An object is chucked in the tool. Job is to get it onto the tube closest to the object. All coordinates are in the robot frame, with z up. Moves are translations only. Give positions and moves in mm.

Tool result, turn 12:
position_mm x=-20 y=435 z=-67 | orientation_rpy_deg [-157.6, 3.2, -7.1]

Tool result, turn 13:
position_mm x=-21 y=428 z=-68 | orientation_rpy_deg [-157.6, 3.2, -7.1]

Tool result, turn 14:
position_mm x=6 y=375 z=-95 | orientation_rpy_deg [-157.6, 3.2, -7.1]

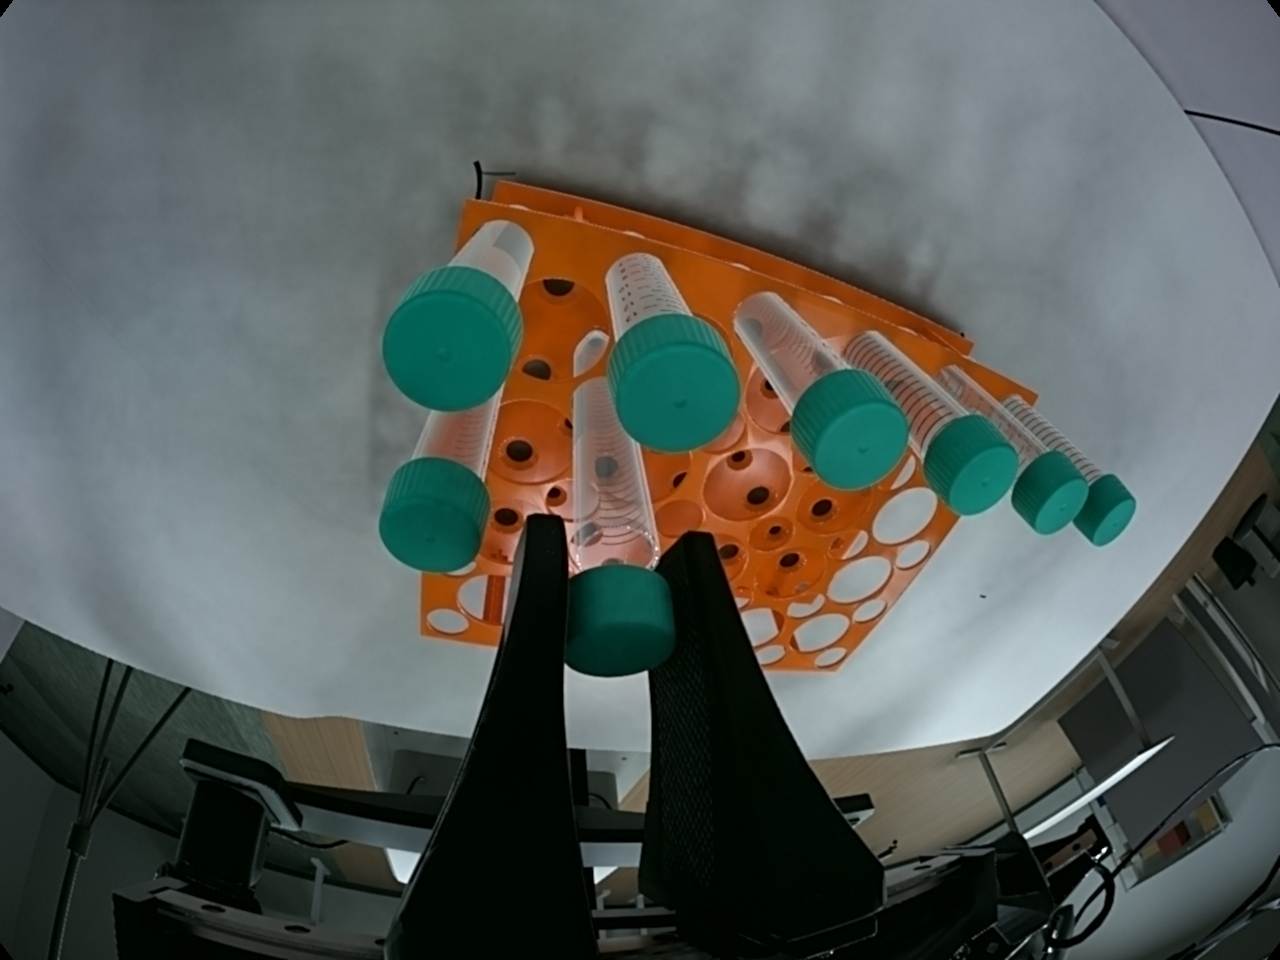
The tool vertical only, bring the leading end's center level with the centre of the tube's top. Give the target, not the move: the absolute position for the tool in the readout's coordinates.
x=6 y=375 z=-104
